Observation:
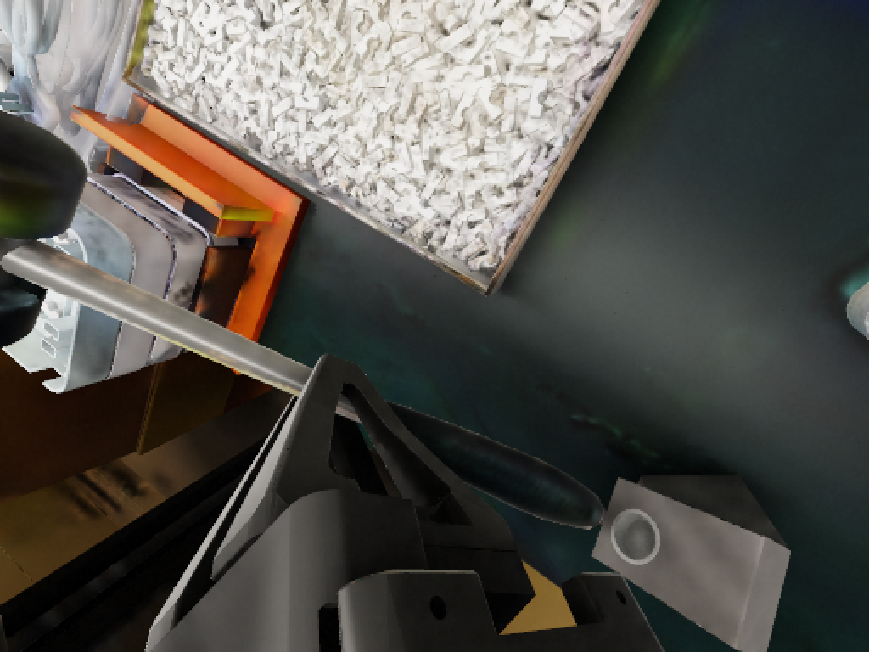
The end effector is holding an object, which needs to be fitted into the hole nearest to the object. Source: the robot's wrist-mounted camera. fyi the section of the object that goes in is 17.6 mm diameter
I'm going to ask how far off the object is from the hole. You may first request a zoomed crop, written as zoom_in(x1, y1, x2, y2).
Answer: zoom_in(500, 410, 710, 620)
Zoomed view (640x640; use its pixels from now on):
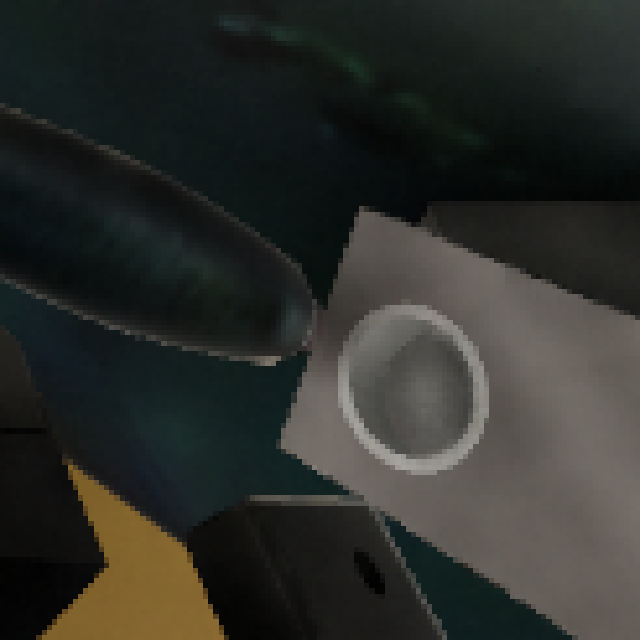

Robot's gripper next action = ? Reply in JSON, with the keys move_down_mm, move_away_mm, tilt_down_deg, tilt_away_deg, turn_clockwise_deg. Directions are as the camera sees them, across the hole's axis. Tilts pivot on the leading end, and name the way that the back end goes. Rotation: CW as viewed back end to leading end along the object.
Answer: {"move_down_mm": 2.4, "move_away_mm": -13.5, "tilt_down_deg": 0, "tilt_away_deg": -1, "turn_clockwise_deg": 0}

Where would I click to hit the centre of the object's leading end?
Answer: (301, 322)

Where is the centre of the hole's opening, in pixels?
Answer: (409, 385)

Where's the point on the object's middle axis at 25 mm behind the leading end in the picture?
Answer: (207, 280)

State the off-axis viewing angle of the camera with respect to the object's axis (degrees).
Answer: 35

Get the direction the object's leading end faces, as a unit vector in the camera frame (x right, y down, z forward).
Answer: [0.77, 0.47, 0.43]

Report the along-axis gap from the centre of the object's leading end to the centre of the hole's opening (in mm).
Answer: 10.6

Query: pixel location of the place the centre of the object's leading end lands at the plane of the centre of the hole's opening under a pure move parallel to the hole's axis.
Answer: (338, 338)
